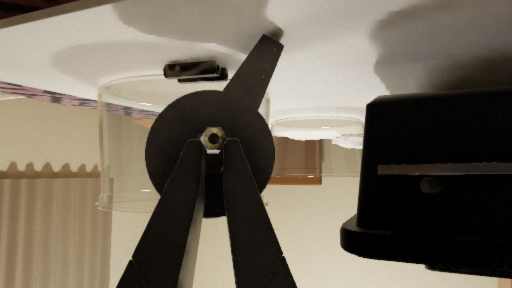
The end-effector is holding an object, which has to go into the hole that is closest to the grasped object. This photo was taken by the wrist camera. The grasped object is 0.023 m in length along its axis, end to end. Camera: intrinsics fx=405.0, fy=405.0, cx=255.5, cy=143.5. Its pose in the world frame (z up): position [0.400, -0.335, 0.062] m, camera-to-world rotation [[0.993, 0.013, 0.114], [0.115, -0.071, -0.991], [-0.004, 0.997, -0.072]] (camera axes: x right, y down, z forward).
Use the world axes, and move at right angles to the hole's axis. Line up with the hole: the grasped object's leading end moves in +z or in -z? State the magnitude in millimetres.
2.6 mm +z
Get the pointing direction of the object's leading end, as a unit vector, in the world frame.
[0.00, -1.00, -0.01]
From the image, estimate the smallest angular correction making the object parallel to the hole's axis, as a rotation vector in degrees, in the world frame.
[-1, 0, 0]
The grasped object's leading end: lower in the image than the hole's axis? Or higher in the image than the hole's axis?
higher
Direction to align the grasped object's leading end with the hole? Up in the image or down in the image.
down
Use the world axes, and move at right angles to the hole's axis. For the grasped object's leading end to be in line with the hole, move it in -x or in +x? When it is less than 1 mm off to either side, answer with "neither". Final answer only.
neither
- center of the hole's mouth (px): (211, 153)
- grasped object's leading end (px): (212, 144)
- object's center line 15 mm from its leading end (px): (213, 140)
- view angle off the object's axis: 3°
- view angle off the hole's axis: 3°
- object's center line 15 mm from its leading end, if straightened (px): (213, 140)
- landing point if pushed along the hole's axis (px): (212, 145)
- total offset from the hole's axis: 2.6 mm
